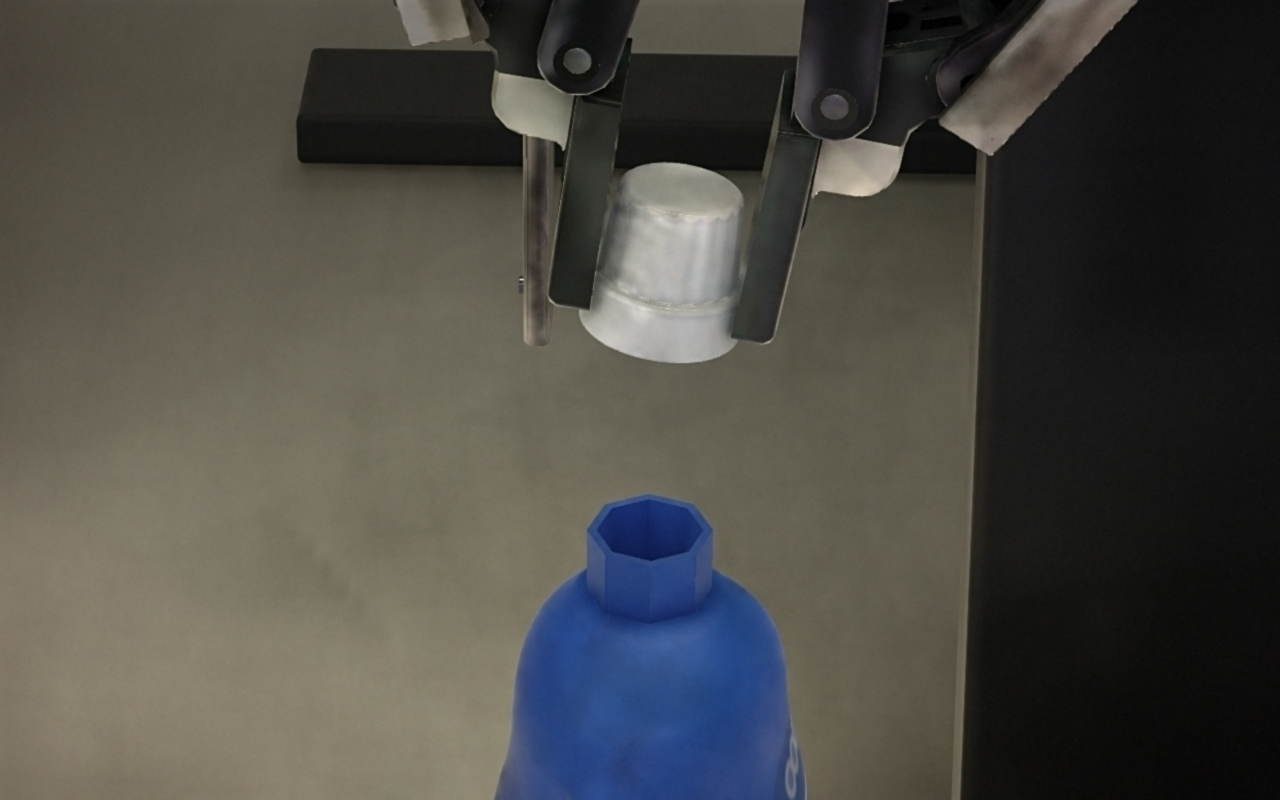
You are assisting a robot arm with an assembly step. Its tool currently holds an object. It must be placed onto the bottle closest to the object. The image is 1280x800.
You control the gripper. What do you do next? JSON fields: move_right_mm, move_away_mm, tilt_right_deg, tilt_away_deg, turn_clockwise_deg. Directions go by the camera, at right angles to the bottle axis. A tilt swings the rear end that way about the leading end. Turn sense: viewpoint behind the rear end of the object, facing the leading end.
{"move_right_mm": -1.3, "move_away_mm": -2.6, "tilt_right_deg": -9, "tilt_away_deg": -4, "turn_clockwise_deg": 0}
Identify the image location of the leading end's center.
(658, 325)
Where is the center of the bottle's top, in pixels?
(649, 529)
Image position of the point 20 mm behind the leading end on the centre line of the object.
(679, 209)
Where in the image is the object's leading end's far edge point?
(657, 288)
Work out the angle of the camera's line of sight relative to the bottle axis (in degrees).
55 deg
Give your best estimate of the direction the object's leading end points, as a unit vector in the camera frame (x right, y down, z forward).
[-0.15, 0.87, 0.48]
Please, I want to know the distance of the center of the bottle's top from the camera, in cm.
68.7 cm
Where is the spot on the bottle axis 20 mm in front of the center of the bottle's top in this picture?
(649, 422)
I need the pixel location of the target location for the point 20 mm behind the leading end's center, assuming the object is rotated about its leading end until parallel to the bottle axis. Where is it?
(659, 212)
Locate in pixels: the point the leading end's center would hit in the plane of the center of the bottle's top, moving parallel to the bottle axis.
(658, 519)
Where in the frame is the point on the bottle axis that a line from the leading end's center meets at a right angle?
(649, 334)
